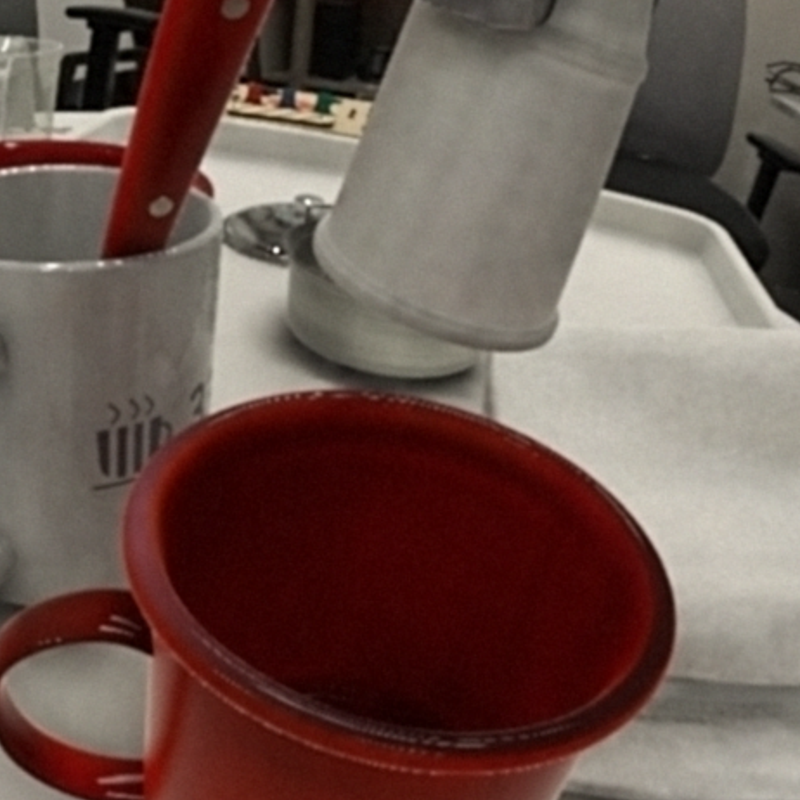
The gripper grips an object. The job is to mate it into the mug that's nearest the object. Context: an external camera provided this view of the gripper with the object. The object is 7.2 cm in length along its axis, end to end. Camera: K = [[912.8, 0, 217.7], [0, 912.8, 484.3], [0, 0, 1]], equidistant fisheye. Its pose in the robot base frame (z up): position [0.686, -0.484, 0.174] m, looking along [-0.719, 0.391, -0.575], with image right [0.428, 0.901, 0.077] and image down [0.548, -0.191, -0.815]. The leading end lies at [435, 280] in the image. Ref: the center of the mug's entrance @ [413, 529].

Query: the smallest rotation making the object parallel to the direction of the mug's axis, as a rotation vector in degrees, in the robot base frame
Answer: [6, -8, 0]

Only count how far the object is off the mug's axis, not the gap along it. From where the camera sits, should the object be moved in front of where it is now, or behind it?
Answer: in front

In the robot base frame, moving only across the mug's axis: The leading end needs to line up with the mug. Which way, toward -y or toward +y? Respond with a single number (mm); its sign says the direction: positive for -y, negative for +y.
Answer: 18.8

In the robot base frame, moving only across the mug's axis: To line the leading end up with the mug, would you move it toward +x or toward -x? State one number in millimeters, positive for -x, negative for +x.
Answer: -28.4

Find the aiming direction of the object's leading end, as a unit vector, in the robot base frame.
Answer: [-0.14, -0.10, -0.99]

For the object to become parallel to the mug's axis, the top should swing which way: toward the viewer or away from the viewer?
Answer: away
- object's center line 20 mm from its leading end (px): [475, 179]
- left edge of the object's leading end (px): [314, 235]
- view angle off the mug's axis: 54 deg
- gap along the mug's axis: 29.2 mm
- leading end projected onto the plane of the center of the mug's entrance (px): [406, 421]
